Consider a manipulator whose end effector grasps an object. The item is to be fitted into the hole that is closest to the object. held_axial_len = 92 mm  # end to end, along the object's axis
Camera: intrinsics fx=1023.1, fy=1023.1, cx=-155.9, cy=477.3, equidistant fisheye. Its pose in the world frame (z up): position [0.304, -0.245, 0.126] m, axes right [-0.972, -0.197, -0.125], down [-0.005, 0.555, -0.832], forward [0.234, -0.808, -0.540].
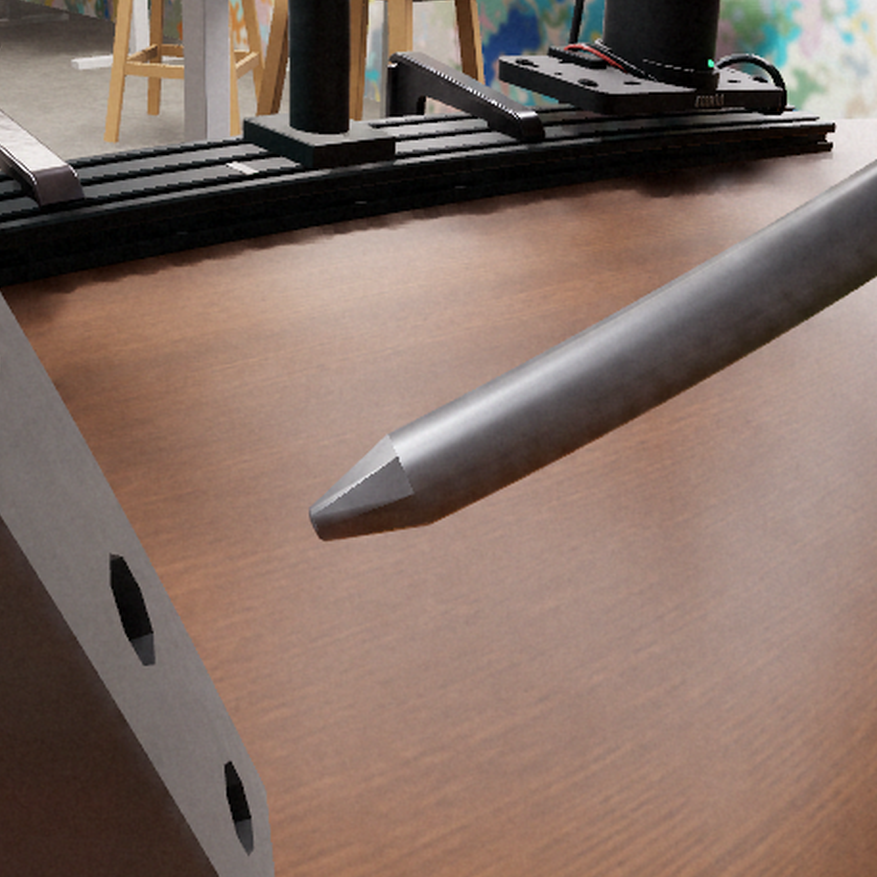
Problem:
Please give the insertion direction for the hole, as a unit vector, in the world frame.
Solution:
[0.90, 0.00, -0.43]
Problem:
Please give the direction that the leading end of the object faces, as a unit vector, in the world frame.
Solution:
[0.85, 0.00, -0.52]
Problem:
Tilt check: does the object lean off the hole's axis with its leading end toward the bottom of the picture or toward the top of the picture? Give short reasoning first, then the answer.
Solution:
Leading end at (314, 526)
30 mm back along its center line: (682, 334)
If it were straight, that would be at (689, 371)
The difference has a component of 35.6 px toward the top of the picture
At about 14.81 px/mm, that's 35.6 / 14.81 = 2.4 mm
Its tail end leans asin(2.4 / 30) = 5° that way, so its leading end points toward the bottom of the picture
Final answer: Down
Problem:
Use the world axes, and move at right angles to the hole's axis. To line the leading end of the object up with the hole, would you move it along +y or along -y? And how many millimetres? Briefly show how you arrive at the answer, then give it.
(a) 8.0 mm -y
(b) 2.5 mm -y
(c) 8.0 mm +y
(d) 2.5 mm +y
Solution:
Move toward the bottom of the picture ≈ 1.2 mm, along [-0.34, 0.62, -0.71]
Move to the far side ≈ 4.1 mm, along [-0.27, -0.78, -0.56]
y: 1.2 × 0.62 + 4.1 × -0.78 = -2.5 mm
Final answer: b
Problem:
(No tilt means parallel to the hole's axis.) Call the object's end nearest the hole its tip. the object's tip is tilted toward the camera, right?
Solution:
no
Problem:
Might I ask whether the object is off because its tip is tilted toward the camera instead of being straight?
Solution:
No
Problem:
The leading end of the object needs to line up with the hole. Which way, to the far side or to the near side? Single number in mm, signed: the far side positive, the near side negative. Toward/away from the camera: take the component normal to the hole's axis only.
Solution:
4.1
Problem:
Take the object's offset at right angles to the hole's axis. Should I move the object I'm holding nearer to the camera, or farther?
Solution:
I should move it farther.
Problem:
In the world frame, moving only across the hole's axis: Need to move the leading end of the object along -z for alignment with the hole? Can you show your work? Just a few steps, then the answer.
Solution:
Move toward the bottom of the picture ≈ 1.2 mm, along [-0.34, 0.62, -0.71]
Move to the far side ≈ 4.1 mm, along [-0.27, -0.78, -0.56]
z: 1.2 × -0.71 + 4.1 × -0.56 = -3.1 mm
Final answer: Yes
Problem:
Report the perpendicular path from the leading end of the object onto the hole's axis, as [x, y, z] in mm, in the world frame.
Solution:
[-1.5, -2.4, -3.2]
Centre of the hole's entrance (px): (133, 609)
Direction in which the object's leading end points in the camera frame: [-0.76, 0.43, 0.48]
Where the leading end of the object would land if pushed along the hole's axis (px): (115, 598)
